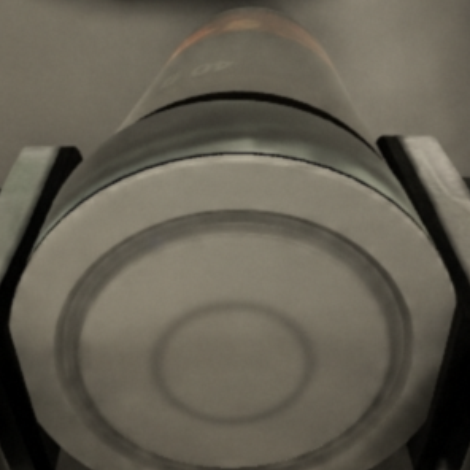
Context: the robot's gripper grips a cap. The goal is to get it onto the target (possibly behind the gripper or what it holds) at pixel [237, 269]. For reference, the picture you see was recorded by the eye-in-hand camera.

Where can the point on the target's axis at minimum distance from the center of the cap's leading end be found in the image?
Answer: (235,297)
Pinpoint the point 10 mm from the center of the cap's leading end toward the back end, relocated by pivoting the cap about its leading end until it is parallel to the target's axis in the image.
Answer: (224,340)
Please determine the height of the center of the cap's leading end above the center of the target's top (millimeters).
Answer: 7
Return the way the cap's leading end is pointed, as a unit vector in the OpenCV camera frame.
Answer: [0.00, -0.59, 0.80]
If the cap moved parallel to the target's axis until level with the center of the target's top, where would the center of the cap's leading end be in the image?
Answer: (232,261)
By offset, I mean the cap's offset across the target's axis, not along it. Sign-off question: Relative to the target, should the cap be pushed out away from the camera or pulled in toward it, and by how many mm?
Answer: Out away from the camera, 1 mm
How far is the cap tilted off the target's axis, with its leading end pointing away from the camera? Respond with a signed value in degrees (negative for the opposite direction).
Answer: -5
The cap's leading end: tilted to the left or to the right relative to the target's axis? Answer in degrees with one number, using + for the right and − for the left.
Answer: -4
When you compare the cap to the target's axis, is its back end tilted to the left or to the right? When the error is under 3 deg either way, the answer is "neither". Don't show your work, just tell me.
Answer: right
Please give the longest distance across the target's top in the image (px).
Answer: 347
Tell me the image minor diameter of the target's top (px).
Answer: 312
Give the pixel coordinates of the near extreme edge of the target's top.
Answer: (253,90)
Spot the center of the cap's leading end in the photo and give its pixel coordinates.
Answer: (229,288)
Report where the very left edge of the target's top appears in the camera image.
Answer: (66,255)
